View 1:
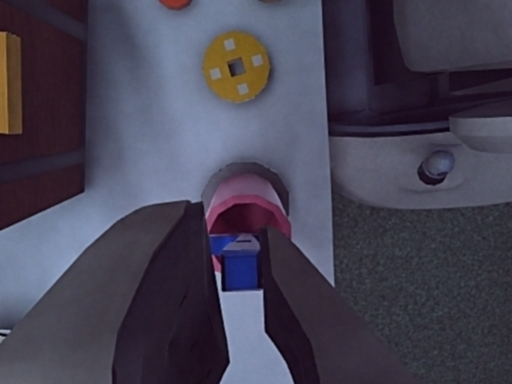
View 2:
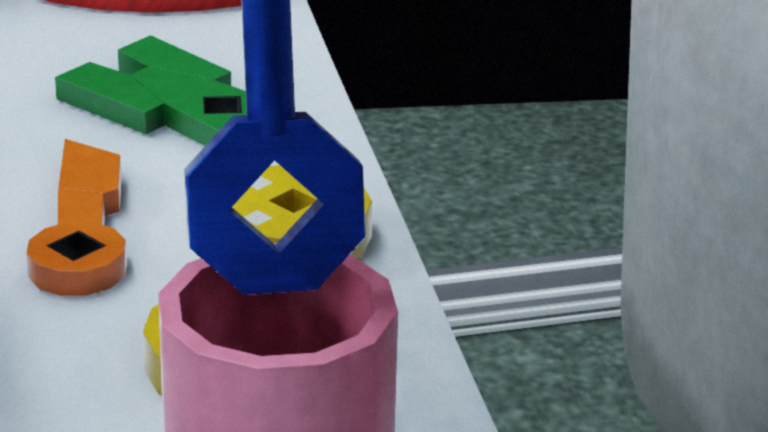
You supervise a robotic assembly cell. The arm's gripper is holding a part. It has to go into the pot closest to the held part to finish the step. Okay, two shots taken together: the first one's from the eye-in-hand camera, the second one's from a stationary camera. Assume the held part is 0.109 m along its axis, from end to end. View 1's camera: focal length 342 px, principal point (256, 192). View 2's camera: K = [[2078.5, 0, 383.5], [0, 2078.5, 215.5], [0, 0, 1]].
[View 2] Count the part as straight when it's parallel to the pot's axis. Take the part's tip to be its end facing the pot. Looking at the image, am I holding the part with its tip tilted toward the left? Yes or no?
No
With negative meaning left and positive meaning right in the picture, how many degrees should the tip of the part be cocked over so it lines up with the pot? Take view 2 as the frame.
-2°
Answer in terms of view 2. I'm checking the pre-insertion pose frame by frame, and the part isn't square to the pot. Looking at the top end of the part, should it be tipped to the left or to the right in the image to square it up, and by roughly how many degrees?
To the right, about 2°
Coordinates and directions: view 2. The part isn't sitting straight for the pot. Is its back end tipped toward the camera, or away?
Away
